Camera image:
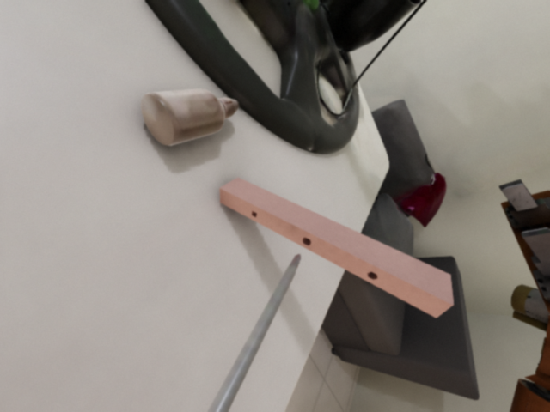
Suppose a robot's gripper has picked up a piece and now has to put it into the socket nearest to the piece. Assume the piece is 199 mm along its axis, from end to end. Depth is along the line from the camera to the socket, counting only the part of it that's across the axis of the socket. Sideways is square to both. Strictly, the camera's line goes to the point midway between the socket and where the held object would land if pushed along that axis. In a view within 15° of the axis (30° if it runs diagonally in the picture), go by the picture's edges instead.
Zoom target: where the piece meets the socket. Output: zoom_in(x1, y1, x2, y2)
zoom_in(230, 190, 330, 290)
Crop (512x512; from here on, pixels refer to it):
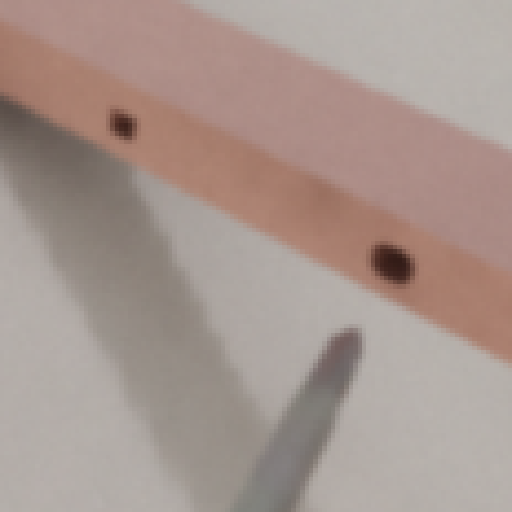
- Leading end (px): (355, 332)
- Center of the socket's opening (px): (392, 264)
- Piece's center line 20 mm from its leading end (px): (300, 436)
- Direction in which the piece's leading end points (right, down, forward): [0.40, -0.39, 0.83]
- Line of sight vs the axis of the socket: 46°
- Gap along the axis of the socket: 10 mm
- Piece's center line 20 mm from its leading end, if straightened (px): (278, 442)
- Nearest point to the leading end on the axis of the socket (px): (358, 311)
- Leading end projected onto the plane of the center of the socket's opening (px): (388, 284)
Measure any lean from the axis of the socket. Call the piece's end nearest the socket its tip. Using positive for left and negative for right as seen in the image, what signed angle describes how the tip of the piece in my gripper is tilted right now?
5°
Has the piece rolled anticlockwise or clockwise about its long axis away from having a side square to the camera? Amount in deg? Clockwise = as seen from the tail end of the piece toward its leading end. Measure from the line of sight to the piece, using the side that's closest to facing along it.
Unclear from this view: probably between 1° anticlockwise and 37° anticlockwise. I'd look again from closer, or from another side.
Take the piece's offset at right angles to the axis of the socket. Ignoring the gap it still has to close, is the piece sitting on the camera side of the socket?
No
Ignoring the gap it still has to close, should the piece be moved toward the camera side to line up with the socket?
Yes
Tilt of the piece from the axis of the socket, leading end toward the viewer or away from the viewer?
Away
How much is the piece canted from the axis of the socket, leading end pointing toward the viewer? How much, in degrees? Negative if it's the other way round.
-9
